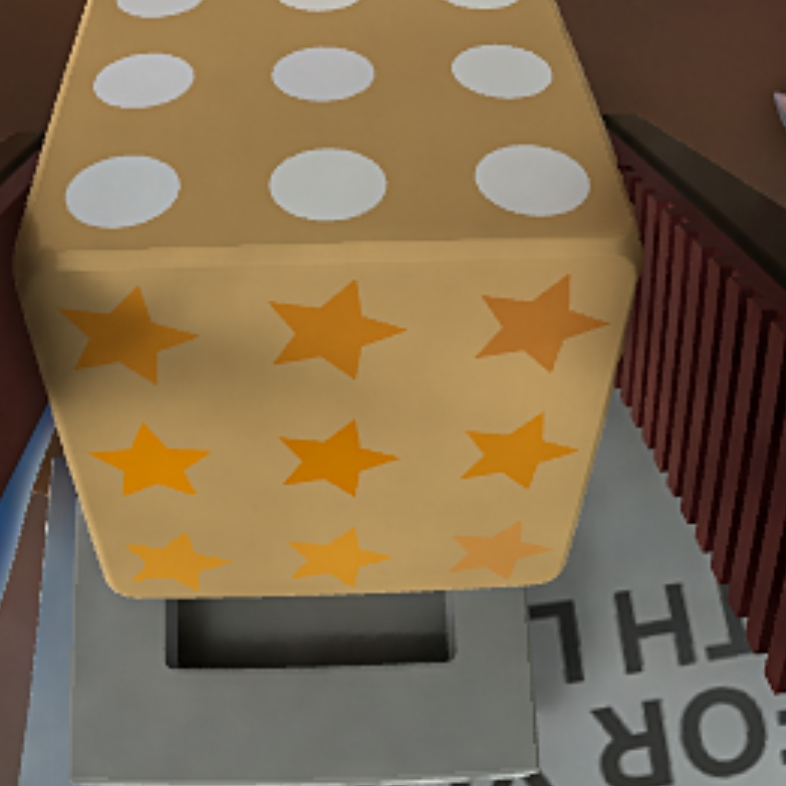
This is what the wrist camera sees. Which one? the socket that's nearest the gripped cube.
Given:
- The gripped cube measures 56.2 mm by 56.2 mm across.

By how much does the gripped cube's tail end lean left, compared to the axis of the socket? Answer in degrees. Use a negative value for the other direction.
0
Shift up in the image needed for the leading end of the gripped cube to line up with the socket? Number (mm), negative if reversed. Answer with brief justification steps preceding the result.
Leading end at x=329, y=424, socket at x=306, y=527
Gap along the axis ≈ 72.4 mm
Pushed straight in, it lands at x=335, y=551
Its miss has a component of 23.8 px down in the image
Scale that way ≈ 4.81 px/mm
Offset = 23.8 / 4.81 = 4.9 mm
So: 4.9
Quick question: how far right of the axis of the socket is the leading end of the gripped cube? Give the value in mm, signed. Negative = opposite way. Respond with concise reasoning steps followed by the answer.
Leading end at x=329, y=424, socket at x=306, y=527
Gap along the axis ≈ 72.4 mm
Pushed straight in, it lands at x=335, y=551
Its miss has a component of 29.0 px right
Scale that way ≈ 5.0 px/mm
Offset = 29.0 / 5.0 = 5.8 mm
So: 5.8
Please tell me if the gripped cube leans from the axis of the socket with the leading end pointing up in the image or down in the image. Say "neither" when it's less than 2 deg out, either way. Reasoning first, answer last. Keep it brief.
Leading end at x=329, y=424
50 mm back along its center line: x=324, y=122
If it were straight, that would be at x=321, y=241
The difference has a component of 134.1 px up in the image
At about 8.21 px/mm, that's 134.1 / 8.21 = 16.3 mm
Its tail end leans asin(16.3 / 50) = 19° that way, so its leading end points down in the image
So: down
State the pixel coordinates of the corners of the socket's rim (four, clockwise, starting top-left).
x=169, y=400, x=439, y=391, x=457, y=661, x=164, y=669
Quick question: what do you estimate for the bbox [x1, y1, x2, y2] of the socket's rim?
[164, 391, 457, 669]
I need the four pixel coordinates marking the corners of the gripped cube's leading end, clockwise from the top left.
x=145, y=290, x=503, y=280, x=562, y=588, x=109, y=603
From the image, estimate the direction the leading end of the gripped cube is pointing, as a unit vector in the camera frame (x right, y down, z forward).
[0.00, 0.71, 0.70]
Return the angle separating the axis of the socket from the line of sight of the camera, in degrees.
15 deg
